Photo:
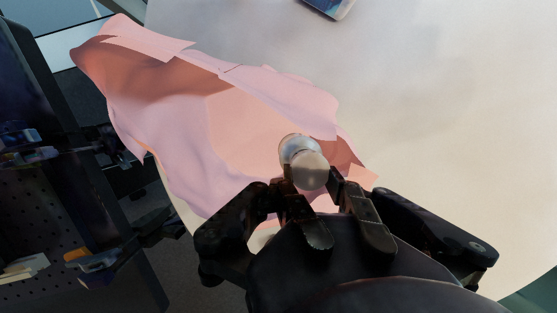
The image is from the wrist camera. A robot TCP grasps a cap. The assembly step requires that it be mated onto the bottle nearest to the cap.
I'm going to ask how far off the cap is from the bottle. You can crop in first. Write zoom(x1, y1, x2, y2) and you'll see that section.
zoom(250, 130, 350, 230)
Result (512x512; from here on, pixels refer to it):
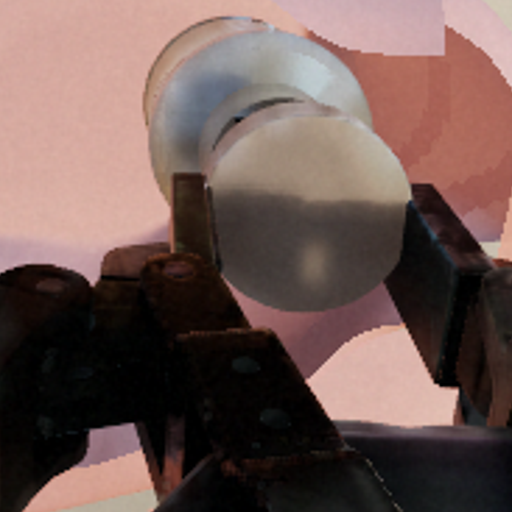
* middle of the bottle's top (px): (280, 167)
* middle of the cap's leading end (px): (298, 197)
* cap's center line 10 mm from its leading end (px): (305, 213)
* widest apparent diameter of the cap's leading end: 198 px
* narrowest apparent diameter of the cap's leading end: 185 px
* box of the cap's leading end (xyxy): [200, 102, 397, 288]
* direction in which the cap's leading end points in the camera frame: [0.05, -0.22, 0.97]
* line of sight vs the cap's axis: 18.4°
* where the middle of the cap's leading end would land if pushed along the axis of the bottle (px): (283, 178)

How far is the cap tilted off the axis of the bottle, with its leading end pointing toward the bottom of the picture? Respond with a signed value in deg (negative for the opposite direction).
-1.6

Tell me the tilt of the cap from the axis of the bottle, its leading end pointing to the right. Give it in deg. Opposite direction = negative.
5.1

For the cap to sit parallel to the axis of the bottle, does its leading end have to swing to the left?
yes

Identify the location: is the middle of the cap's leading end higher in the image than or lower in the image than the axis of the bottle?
lower

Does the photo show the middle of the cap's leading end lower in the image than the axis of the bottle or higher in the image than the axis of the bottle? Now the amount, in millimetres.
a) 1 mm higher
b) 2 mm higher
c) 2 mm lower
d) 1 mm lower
c

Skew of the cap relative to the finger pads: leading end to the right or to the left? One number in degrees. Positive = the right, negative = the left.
2.9
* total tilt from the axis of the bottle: 5.3°
